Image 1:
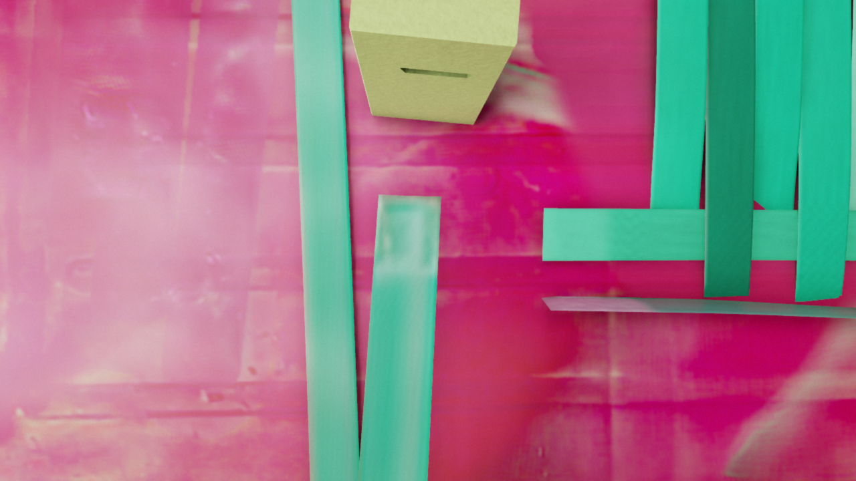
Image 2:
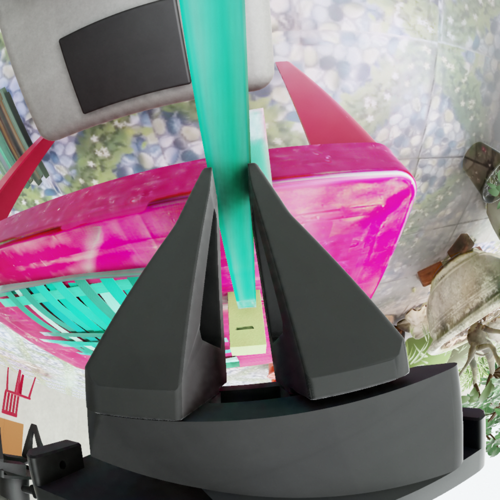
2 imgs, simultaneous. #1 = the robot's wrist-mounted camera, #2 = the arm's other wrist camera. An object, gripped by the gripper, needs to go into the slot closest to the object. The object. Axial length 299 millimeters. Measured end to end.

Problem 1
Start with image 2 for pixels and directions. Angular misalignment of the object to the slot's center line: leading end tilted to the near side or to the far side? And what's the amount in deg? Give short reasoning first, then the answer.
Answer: If it were straight, the object would be seen about 28° from end-on
It's seen about 19° from end-on
Its rear end leans 28 - 19 = 9° to the near side, so its leading end points to the far side
=> 9 degrees to the far side
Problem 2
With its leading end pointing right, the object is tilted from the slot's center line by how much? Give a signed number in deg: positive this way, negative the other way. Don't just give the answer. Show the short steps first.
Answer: Leading end at [247, 308]
50 mm back along its center line: [244, 284]
If it were straight, that would be at [244, 274]
The difference has a component of 1.2 px left
At about 1.45 px/mm, that's 1.2 / 1.45 = 0.8 mm
Its rear end leans asin(0.8 / 50) = 1° that way, so its leading end points right
=> 1
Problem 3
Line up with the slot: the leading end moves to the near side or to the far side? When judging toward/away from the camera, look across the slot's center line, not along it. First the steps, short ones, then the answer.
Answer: Image 2: leading end at [247, 308], slot at [244, 328]
Image 1: leading end at [410, 194], slot at [436, 73]
Let g be the gap along the axis, d the offset away from image 2's camera, and s the offset to the right in image 2
s ≈ 4.0 mm
In image 2 it looks 16.8 mm out along the axis: 0.4 g + 0.92 d - 0.02 s = 16.8
In image 1 it looks 28.9 mm out along the axis: 0.94 g + 0.35 d - 0.01 s = 28.9
Solving: g = 28.6 mm, d = 5.9 mm
=> near side
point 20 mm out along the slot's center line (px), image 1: [429, 156]
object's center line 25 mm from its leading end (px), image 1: [403, 295]
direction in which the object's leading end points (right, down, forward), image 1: [0.06, -0.98, 0.18]
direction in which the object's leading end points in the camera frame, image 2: [0.03, 0.52, 0.85]
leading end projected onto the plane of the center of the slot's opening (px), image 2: [248, 321]
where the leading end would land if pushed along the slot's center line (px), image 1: [419, 80]
